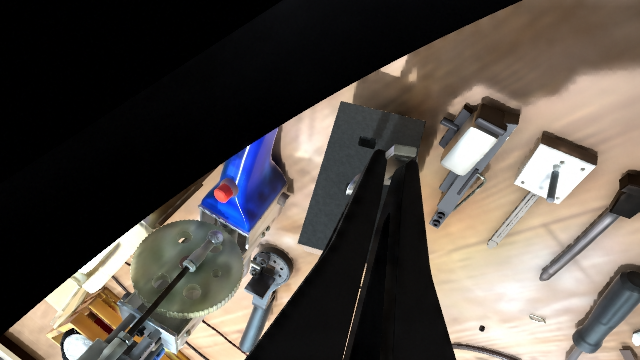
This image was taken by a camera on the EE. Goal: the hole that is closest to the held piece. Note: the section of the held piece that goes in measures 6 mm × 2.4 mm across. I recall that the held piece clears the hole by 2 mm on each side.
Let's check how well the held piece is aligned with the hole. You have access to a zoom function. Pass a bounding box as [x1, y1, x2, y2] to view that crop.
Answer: [310, 140, 410, 240]
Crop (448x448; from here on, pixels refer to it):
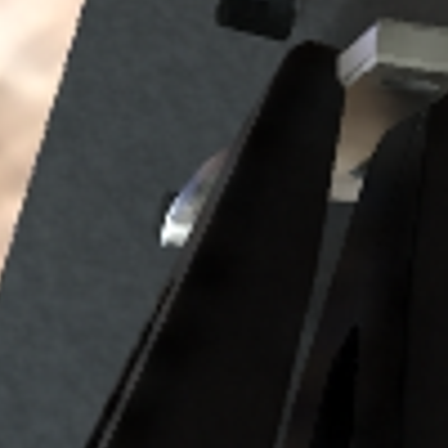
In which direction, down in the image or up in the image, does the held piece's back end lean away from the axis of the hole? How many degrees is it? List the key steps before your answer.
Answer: Leading end at (183, 235)
50 mm back along its center line: (238, 189)
If it were straight, that would be at (181, 111)
The difference has a component of 76.9 px down in the image
At about 10.5 px/mm, that's 76.9 / 10.5 = 7.3 mm
Its back end leans asin(7.3 / 50) = 8° that way, so its leading end points up in the image
Final answer: 8° down
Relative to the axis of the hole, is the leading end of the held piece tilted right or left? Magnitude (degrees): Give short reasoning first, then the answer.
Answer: Leading end at (183, 235)
50 mm back along its center line: (238, 189)
If it were straight, that would be at (181, 111)
The difference has a component of 55.9 px right
At about 10.95 px/mm, that's 55.9 / 10.95 = 5.1 mm
Its back end leans asin(5.1 / 50) = 6° that way, so its leading end points left
Final answer: 6° left
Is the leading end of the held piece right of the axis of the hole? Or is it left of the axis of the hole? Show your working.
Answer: Leading end at (183, 235), hole at (196, 223)
Gap along the axis ≈ 11.7 mm
Pushed straight in, it lands at (183, 257)
Its miss has a component of 13.7 px left
Scale that way ≈ 8.12 px/mm
Offset = 13.7 / 8.12 = 1.7 mm
Final answer: left
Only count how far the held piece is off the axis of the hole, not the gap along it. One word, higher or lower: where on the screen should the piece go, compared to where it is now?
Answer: higher
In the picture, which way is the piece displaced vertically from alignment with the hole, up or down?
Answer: Down
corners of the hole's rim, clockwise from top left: (164, 188), (242, 209), (228, 258), (150, 237)
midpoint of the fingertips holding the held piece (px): (364, 97)
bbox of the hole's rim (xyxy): [150, 188, 242, 258]
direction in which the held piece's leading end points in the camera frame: [-0.03, 0.11, 0.99]
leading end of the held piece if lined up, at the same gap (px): (196, 199)
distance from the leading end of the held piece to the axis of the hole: 4.6 mm
